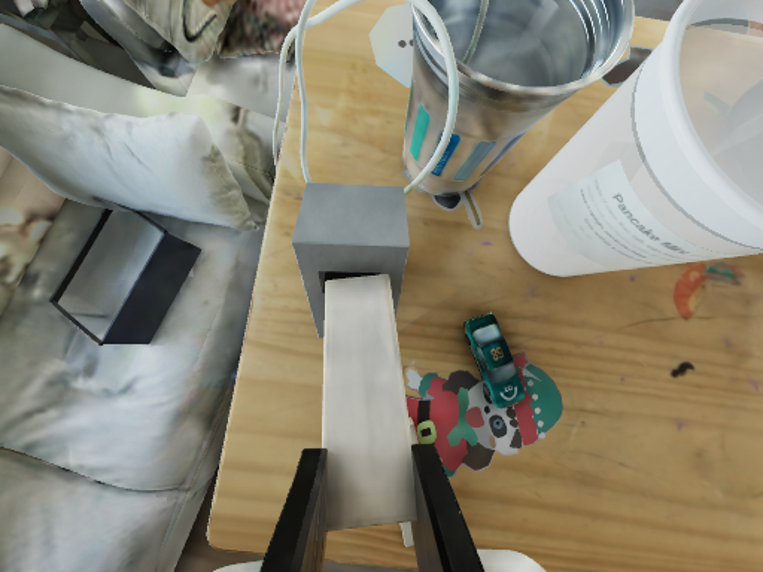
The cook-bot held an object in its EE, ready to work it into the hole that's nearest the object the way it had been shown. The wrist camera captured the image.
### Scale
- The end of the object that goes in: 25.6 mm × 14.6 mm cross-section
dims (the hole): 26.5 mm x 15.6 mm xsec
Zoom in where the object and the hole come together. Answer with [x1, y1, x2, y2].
[260, 192, 640, 572]
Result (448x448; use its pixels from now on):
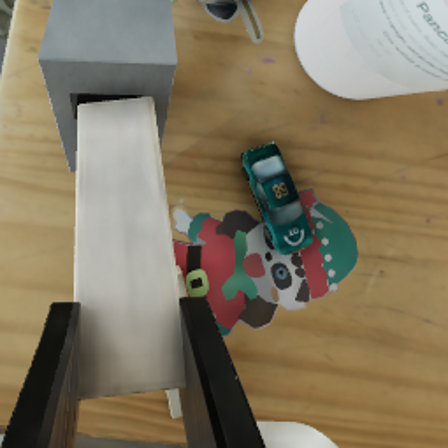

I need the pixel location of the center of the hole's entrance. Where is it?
[107, 107]

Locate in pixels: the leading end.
[117, 111]

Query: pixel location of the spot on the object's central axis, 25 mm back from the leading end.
[121, 177]

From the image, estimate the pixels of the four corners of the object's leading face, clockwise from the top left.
[77, 103], [152, 95], [153, 118], [86, 125]

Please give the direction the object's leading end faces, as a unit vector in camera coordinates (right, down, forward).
[-0.09, -0.83, 0.55]

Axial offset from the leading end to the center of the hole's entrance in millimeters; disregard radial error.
3.6 mm

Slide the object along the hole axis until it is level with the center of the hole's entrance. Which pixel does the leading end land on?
[118, 103]

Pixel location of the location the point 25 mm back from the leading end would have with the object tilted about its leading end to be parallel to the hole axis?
[114, 175]

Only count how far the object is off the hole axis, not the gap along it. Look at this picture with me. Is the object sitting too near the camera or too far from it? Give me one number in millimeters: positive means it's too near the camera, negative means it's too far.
+3.1 mm

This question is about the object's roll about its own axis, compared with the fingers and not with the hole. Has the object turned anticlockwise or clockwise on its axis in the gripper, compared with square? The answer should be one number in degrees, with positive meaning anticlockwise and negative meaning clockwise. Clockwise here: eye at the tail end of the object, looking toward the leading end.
5

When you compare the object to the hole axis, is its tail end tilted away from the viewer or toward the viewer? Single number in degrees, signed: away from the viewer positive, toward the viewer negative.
3

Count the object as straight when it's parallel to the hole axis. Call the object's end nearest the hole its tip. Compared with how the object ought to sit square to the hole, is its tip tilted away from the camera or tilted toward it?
Toward it
